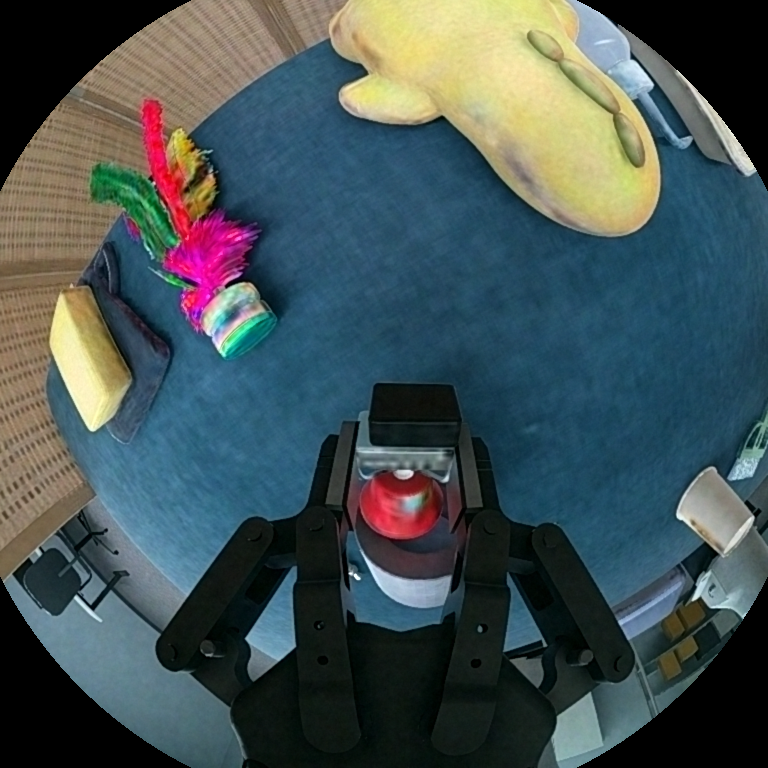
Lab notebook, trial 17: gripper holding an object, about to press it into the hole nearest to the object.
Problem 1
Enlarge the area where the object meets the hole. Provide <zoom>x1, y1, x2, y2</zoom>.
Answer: <zoom>280, 370, 520, 610</zoom>
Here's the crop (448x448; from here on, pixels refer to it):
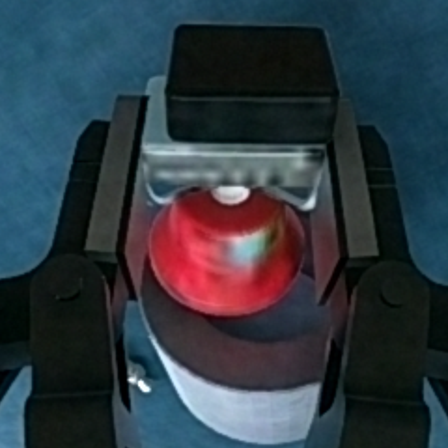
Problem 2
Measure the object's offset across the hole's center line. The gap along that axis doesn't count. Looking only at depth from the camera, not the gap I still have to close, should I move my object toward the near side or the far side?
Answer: Toward the near side.
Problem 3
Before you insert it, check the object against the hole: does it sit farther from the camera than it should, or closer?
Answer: Farther
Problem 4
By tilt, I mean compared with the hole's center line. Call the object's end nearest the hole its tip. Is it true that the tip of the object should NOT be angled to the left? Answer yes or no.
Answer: yes
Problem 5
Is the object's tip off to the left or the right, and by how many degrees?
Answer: The left, 6.8°
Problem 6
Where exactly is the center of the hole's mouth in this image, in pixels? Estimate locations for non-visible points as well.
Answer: [267, 272]
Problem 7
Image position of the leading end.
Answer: [226, 252]
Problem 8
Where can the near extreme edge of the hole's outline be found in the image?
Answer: [277, 342]
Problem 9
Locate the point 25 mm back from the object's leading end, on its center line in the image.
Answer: [230, 193]
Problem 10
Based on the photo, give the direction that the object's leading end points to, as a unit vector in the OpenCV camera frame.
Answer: [0.01, 0.83, 0.55]
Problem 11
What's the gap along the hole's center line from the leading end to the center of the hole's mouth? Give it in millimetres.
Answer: 2.2 mm
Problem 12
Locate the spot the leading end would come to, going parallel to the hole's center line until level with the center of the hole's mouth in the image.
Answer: [227, 256]
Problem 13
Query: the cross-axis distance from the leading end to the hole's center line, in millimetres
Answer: 11.8 mm
